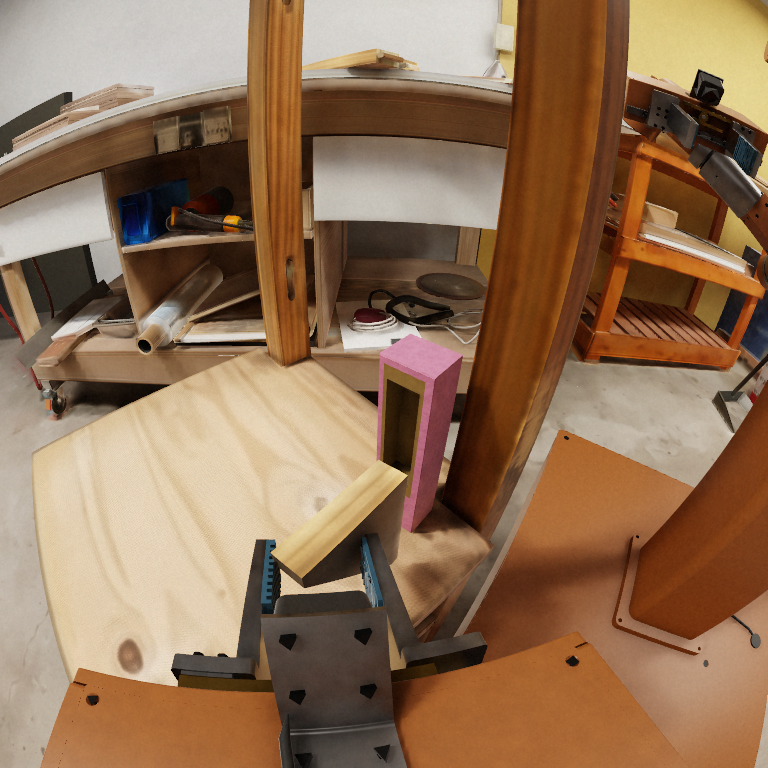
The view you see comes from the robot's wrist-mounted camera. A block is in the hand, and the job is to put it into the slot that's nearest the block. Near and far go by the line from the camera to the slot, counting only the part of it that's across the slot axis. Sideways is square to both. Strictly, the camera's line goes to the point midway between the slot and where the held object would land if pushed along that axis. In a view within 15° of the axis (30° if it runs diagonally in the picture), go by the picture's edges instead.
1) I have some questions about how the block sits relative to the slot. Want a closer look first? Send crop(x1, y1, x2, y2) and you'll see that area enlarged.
crop(210, 280, 590, 660)
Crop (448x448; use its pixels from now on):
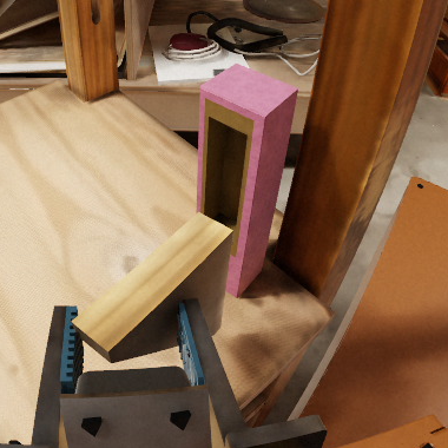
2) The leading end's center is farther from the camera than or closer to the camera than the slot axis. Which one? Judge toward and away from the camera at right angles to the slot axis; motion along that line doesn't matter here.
farther
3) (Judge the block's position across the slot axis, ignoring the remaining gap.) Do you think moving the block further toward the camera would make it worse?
No
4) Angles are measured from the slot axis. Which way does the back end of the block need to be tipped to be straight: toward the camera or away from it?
The back end needs to be tipped away from the camera.
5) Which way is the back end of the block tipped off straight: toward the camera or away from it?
The back end is tipped toward the camera.
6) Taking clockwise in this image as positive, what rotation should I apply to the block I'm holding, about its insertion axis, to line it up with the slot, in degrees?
+2°
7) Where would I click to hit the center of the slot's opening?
(222, 188)
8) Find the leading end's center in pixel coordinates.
(210, 276)
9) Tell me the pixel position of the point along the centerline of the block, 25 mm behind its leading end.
(179, 309)
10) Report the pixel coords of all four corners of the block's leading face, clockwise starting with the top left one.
(198, 211), (233, 230), (220, 327), (194, 311)
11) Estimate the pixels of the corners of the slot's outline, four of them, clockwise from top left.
(208, 116), (247, 135), (233, 246), (203, 227)
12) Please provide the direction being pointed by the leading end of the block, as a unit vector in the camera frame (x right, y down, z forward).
[0.59, -0.40, 0.70]
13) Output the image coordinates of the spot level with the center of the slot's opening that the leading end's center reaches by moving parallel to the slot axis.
(254, 231)
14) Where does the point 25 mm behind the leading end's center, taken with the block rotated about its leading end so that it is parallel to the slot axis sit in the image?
(177, 310)
